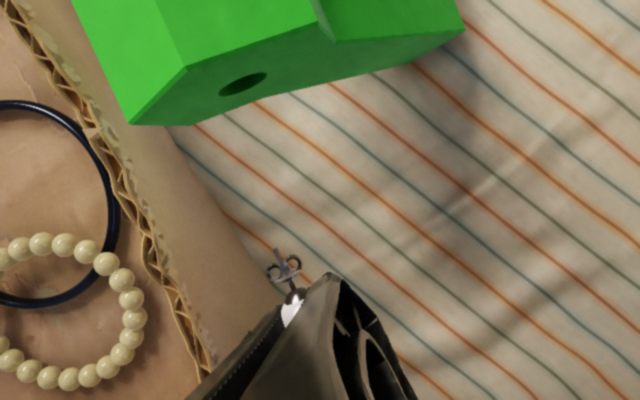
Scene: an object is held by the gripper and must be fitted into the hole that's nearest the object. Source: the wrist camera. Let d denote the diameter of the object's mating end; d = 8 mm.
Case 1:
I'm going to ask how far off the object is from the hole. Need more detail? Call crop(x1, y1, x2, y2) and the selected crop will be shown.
crop(20, 60, 360, 400)
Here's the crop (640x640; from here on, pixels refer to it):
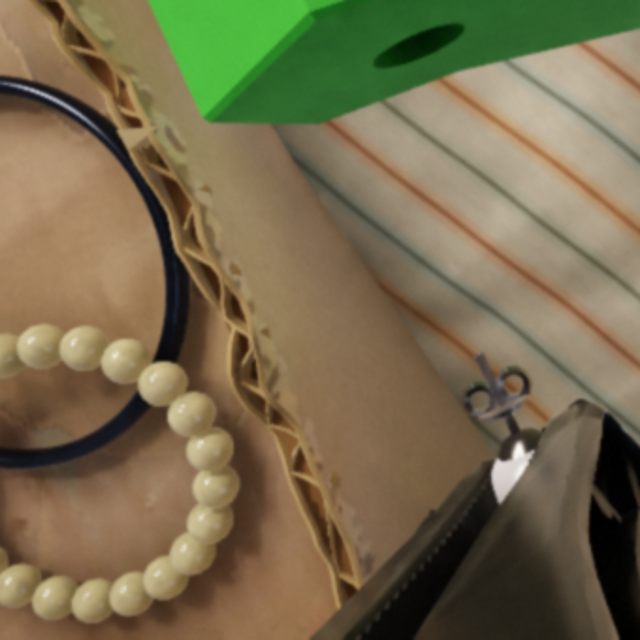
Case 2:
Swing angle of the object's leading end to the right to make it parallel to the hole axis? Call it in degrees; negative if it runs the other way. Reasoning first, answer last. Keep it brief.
Leading end at [477, 352]
10 mm back along its center line: [525, 453]
If it were straight, that would be at [524, 456]
The difference has a component of 1.8 px to the right
At about 11.54 px/mm, that's 1.8 / 11.54 = 0.2 mm
Its rear end leans asin(0.2 / 10) = 1° that way, so its leading end points to the left
So: 1
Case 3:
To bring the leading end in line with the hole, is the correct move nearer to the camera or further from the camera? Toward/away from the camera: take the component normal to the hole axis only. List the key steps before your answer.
Leading end at [477, 352], hole at [419, 46]
Gap along the axis ≈ 27.0 mm
Pushed straight in, it lands at [346, 62]
Its miss has a component of 13.1 px nearer to the camera
Scale that way ≈ 2.85 px/mm
Offset = 13.1 / 2.85 = 4.6 mm
So: further
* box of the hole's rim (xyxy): [372, 23, 464, 68]
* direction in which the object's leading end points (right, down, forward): [-0.41, -0.90, -0.13]
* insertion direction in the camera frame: [-0.40, -0.91, -0.06]
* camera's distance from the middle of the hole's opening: 8.1 cm
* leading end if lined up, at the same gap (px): [540, 317]
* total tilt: 4°
